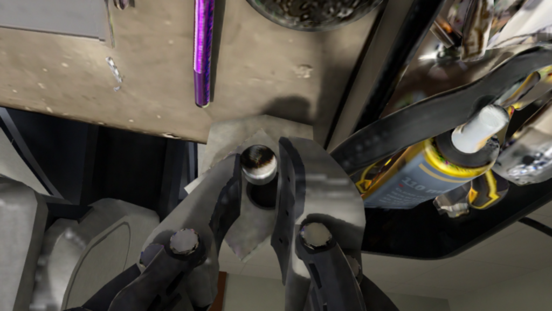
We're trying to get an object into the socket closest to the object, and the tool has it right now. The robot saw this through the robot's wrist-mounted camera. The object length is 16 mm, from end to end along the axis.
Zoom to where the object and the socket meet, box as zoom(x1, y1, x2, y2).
zoom(220, 130, 320, 230)
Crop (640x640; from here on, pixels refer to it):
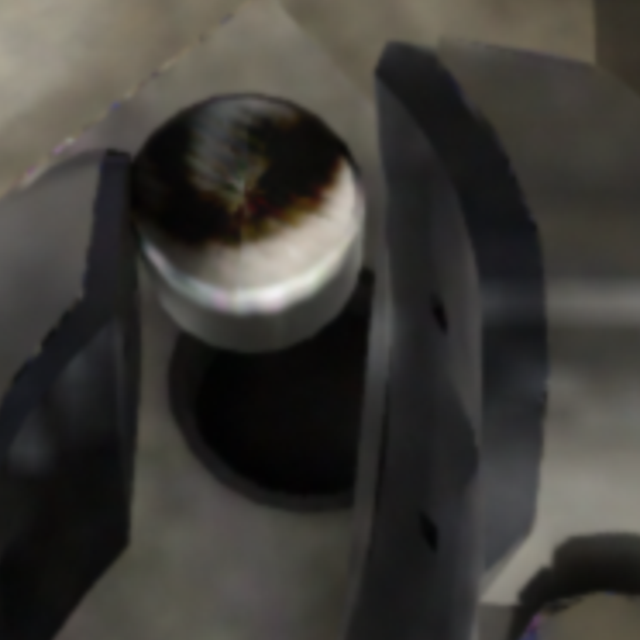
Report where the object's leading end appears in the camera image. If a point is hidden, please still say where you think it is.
[253, 255]
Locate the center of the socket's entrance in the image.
[309, 381]
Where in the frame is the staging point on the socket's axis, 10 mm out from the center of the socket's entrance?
[304, 345]
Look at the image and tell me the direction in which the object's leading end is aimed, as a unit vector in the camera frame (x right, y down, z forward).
[-0.03, 0.28, 0.96]
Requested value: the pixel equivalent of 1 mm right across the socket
13.3
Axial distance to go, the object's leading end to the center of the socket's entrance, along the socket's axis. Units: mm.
Unclear from nearly end-on: roughly 11 to 27 mm. A look from the side would settle it.
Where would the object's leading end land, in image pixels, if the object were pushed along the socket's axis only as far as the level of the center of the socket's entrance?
[265, 321]
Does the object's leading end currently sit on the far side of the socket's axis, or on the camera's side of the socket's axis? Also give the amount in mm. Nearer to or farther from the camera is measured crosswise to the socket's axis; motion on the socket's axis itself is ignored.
far side, 5.1 mm
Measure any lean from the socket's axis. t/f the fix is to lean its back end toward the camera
false
